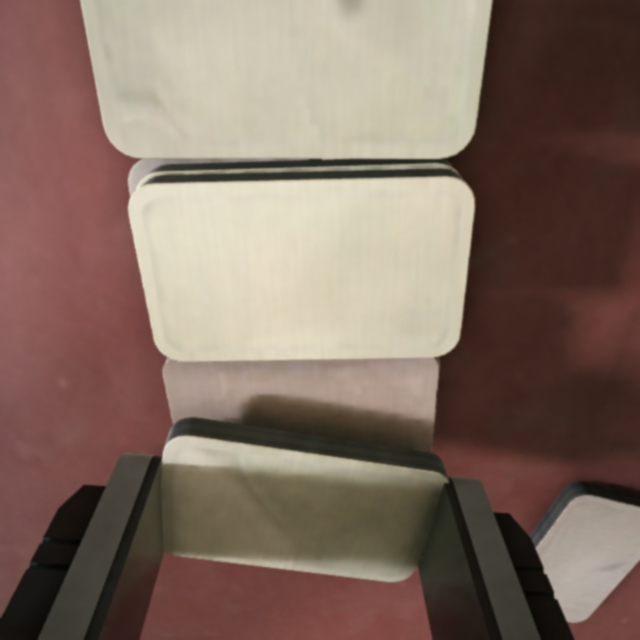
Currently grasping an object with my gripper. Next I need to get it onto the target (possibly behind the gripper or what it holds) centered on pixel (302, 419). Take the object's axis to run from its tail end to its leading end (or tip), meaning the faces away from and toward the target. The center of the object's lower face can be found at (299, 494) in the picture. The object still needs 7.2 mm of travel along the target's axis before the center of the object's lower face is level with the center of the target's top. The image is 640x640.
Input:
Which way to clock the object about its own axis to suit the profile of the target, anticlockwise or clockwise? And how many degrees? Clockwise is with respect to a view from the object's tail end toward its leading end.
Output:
14° anticlockwise
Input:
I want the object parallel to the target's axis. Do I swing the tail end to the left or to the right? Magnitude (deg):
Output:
1° left
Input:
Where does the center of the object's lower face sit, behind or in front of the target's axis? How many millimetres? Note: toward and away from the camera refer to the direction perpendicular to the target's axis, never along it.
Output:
11.4 mm behind
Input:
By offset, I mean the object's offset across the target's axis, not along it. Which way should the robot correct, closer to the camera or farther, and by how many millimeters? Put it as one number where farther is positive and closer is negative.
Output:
-11.4 mm
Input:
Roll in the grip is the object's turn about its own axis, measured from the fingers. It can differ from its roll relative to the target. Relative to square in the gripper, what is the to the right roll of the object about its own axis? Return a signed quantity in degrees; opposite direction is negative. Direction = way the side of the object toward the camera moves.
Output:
+6
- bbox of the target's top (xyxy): [156, 347, 442, 479]
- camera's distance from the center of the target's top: 10.1 cm
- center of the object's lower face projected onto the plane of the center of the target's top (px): (301, 466)
